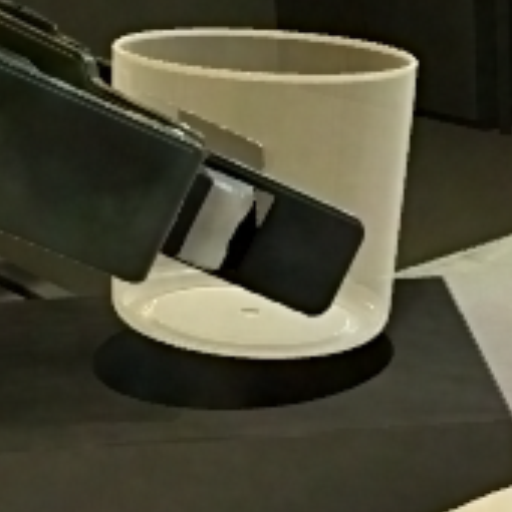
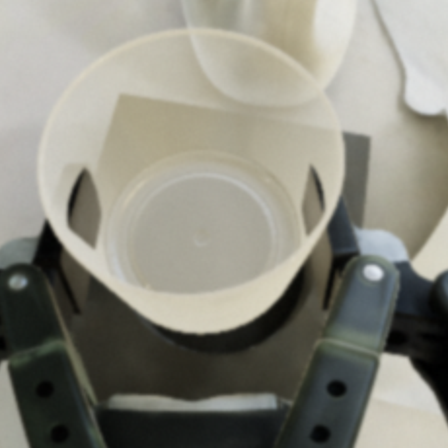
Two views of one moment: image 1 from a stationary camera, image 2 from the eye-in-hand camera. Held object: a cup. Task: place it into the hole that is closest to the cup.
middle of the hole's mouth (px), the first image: (241, 352)
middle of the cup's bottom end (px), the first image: (249, 319)
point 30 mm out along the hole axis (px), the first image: (234, 218)
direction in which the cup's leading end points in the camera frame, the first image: [-0.05, 0.99, 0.13]
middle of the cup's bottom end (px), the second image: (202, 239)
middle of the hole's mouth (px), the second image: (216, 252)
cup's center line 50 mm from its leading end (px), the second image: (191, 165)
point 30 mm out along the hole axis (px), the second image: (214, 230)
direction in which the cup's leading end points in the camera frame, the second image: [0.03, 0.51, 0.86]
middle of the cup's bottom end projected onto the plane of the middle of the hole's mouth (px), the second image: (203, 243)
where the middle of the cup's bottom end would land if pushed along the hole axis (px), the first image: (250, 344)
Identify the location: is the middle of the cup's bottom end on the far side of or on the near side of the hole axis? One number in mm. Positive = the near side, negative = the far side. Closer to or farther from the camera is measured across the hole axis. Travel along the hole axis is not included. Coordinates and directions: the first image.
-4.8
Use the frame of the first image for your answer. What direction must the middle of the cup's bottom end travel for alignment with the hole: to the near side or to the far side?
near side
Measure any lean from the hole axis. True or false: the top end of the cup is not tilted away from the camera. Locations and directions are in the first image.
False
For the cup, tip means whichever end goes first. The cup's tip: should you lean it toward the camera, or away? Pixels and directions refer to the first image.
away
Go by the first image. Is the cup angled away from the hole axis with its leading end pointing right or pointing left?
left
